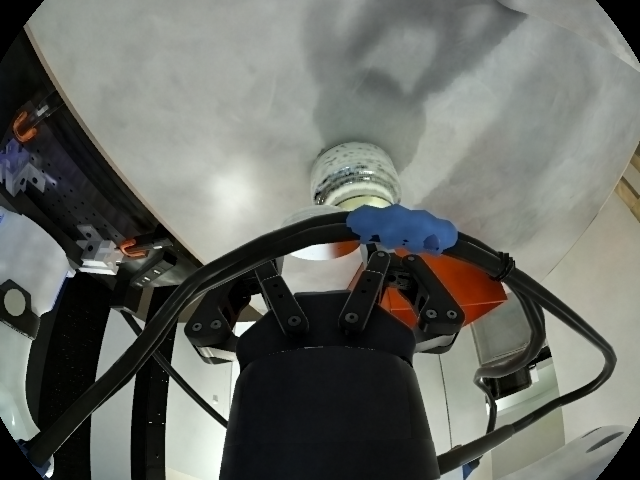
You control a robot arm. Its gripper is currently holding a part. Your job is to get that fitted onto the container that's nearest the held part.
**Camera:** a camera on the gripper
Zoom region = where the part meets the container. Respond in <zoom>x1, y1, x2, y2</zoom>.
<zoom>210, 40, 510, 340</zoom>
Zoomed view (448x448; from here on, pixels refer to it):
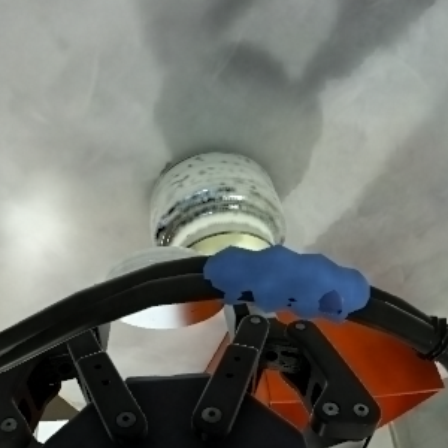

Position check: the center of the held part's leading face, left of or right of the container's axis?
left

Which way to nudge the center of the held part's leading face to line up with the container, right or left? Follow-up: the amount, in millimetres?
right, 32.9 mm

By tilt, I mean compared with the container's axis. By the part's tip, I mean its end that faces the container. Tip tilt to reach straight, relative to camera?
8° away from the camera.

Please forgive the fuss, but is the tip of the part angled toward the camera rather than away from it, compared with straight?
Yes
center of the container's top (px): (226, 271)
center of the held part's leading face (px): (165, 282)
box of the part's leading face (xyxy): [104, 245, 225, 309]
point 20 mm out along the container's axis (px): (232, 302)
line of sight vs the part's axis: 58°
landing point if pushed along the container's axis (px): (164, 275)
